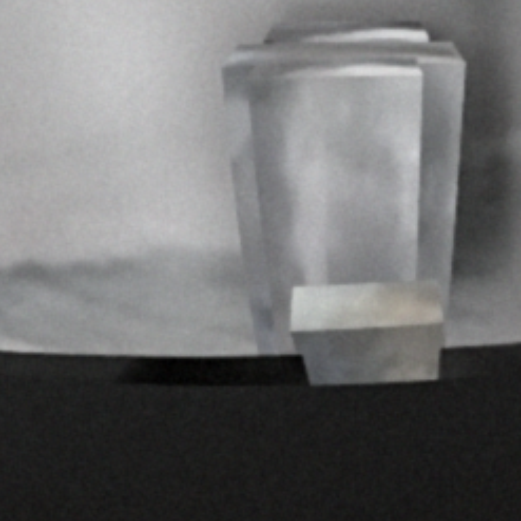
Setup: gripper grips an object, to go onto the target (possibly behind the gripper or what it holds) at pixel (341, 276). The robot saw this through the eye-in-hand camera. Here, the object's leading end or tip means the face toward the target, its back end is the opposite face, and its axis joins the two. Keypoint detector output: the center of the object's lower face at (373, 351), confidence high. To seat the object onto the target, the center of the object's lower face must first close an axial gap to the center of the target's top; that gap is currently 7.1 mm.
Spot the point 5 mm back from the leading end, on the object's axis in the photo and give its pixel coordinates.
(374, 373)

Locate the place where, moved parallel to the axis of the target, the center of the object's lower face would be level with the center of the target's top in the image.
(371, 328)

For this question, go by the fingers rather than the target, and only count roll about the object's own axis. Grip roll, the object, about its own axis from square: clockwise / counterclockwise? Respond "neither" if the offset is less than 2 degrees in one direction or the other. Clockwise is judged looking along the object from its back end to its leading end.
neither

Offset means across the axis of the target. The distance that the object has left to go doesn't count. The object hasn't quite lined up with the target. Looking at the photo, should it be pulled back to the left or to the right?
It should be pulled back to the left.

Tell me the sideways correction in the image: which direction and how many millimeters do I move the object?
Left, 5.8 mm

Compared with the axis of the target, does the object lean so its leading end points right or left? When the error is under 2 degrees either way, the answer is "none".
none

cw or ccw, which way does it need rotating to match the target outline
cw

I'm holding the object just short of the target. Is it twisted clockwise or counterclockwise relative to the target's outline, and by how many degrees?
Counterclockwise, 3 degrees.

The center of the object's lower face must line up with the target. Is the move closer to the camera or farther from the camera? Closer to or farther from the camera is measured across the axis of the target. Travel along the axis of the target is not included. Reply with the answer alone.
Closer

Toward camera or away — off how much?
13.3 mm away from the camera.

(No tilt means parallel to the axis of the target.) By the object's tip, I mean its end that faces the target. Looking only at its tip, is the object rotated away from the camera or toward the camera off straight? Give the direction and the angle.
Toward the camera, 15°

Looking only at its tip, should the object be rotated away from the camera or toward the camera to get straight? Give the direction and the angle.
Away from the camera, 15°

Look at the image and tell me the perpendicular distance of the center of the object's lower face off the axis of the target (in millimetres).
14.5 mm
